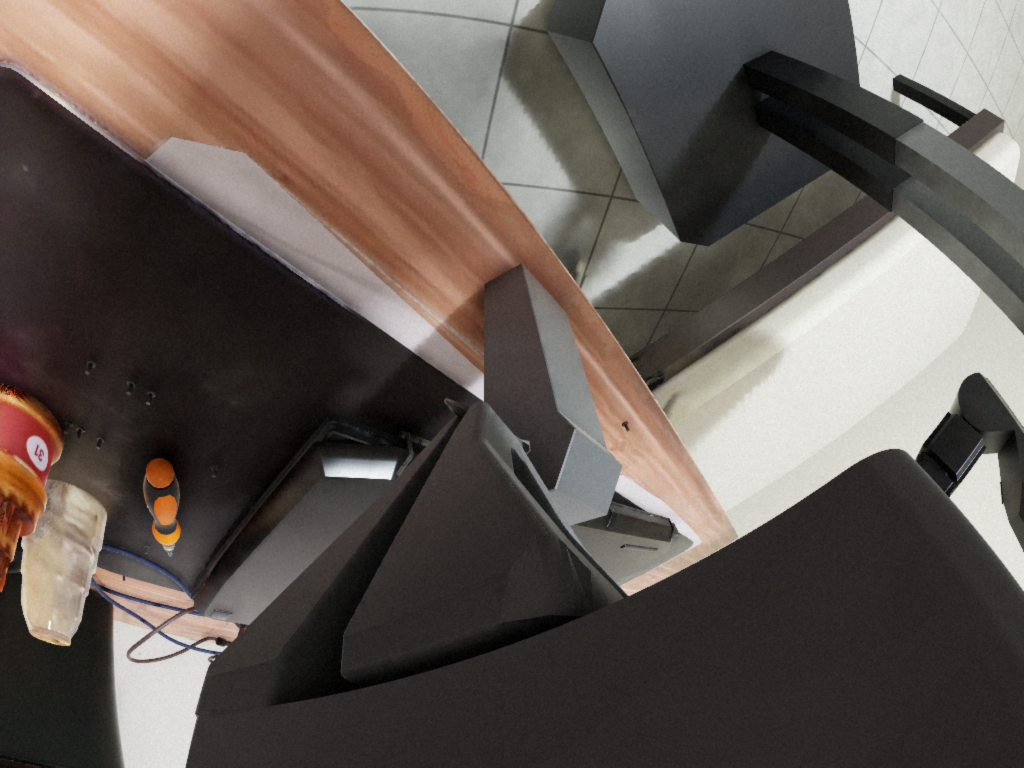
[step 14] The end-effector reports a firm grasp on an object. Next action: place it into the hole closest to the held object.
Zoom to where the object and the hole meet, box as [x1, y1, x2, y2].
[420, 360, 580, 520]
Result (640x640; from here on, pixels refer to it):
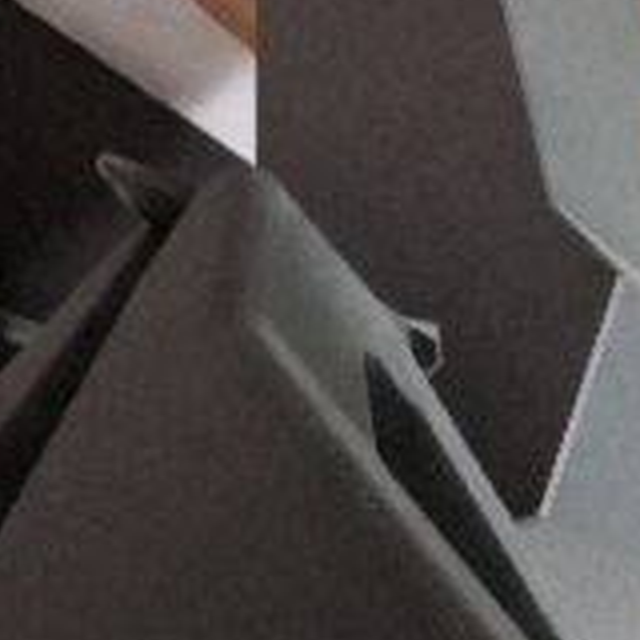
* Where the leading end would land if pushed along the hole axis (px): (430, 372)
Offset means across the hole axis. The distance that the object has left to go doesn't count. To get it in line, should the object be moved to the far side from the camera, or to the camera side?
To the far side from the camera, 2 mm.
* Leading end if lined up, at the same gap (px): (360, 326)
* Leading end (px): (383, 344)
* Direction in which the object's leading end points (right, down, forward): [0.54, 0.45, 0.71]
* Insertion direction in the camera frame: [0.55, 0.42, 0.72]
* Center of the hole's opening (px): (407, 354)
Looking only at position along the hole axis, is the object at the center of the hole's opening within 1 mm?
No
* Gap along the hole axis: 0.6 cm
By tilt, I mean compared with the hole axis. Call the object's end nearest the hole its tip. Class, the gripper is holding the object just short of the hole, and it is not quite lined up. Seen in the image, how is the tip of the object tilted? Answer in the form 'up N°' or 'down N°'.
down 2°
